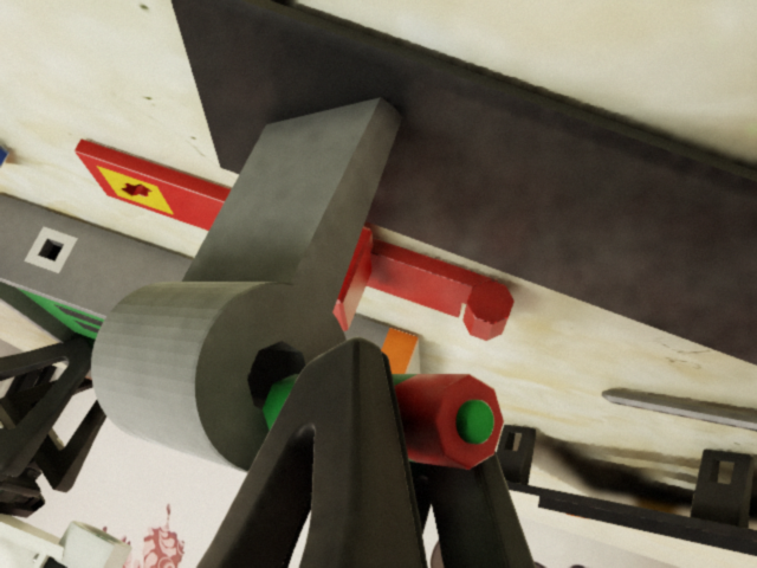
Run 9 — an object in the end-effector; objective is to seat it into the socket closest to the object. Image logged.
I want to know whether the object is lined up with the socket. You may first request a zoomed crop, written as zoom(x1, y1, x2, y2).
zoom(210, 298, 480, 568)
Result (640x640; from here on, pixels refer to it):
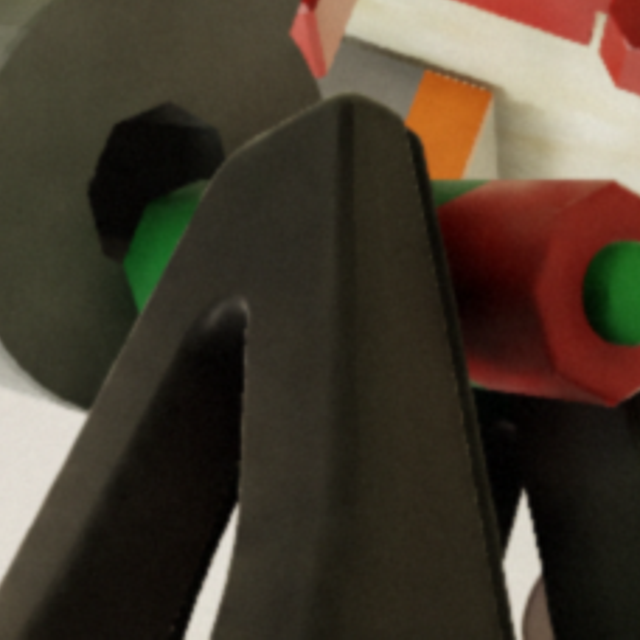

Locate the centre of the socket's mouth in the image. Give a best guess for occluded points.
[162, 190]

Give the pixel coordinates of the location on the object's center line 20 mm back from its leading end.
[334, 272]

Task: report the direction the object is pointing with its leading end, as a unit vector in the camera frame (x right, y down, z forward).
[-0.57, 0.09, 0.81]

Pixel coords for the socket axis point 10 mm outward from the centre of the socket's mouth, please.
[240, 202]

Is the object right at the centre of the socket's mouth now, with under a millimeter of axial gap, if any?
yes

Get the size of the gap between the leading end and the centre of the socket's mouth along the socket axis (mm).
0.9

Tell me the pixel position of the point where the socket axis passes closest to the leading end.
[168, 191]

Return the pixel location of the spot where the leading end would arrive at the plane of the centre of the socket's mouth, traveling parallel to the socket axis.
[187, 261]

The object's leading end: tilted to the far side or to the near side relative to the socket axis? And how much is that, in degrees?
7.9 degrees to the far side

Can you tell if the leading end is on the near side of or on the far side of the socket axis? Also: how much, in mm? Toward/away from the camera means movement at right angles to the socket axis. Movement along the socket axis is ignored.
3.7 mm to the far side

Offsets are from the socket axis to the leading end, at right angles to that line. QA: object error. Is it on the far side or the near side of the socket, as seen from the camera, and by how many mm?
Far side, 3.7 mm

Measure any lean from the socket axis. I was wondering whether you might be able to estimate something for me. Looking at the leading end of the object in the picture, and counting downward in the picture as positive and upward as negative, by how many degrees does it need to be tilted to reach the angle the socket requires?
-3.6°
